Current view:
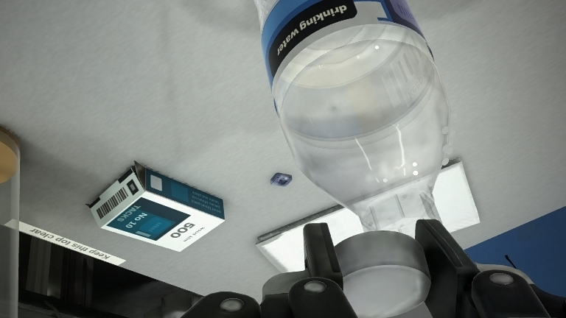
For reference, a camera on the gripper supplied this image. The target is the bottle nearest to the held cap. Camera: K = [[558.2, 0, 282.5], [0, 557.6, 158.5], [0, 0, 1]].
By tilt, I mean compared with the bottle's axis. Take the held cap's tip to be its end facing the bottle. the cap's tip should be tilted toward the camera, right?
yes
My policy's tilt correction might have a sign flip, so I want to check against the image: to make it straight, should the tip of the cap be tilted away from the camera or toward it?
The tip should be tilted toward the camera.
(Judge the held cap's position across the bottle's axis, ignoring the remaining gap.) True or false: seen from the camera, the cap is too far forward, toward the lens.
True
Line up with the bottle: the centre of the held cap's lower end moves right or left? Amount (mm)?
Right, 11.5 mm
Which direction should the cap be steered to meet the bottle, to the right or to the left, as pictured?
It should be steered to the right.
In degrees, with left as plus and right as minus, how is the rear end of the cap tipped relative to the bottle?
+5°
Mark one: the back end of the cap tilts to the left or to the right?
left
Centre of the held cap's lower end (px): (373, 259)
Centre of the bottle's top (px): (405, 234)
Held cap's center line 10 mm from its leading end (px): (379, 288)
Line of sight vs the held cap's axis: 57°
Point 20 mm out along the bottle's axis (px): (425, 293)
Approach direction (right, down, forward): [-0.17, -0.79, 0.59]
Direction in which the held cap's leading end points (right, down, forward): [-0.05, -0.71, 0.70]
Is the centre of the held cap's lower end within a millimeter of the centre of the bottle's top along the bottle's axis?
No
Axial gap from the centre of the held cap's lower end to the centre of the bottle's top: 9.1 mm
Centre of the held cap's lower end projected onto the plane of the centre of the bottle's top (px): (365, 232)
